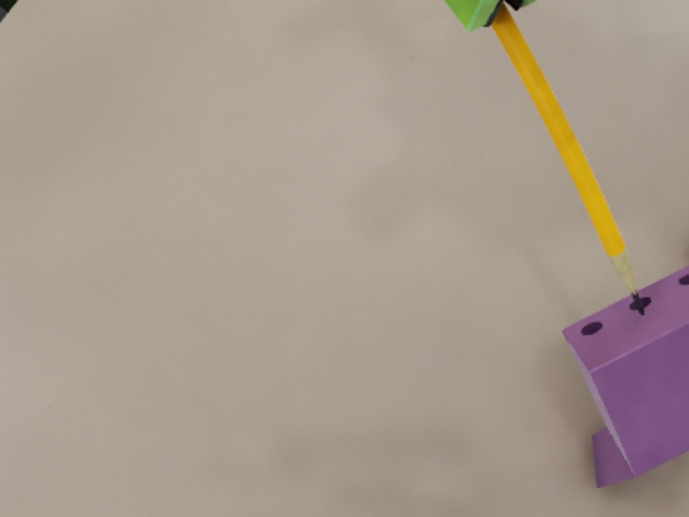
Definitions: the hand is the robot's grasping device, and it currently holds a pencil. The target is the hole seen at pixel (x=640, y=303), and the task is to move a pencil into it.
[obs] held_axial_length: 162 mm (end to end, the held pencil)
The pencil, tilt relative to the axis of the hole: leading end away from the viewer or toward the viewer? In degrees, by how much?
1° toward
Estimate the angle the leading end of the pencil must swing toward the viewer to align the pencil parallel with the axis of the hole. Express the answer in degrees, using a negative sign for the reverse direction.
-1
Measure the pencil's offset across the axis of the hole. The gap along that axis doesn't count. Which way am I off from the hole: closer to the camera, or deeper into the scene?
Closer to the camera.
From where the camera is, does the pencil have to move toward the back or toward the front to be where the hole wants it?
back
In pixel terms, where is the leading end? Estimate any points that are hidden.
(643, 314)
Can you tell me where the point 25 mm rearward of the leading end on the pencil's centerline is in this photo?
(617, 253)
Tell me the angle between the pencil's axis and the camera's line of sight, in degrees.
64
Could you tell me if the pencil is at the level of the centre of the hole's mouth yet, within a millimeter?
Yes
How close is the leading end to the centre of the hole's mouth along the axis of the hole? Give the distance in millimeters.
0 mm
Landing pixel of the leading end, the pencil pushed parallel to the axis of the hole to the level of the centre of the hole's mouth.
(643, 314)
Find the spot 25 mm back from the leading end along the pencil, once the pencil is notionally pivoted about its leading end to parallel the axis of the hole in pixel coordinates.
(617, 254)
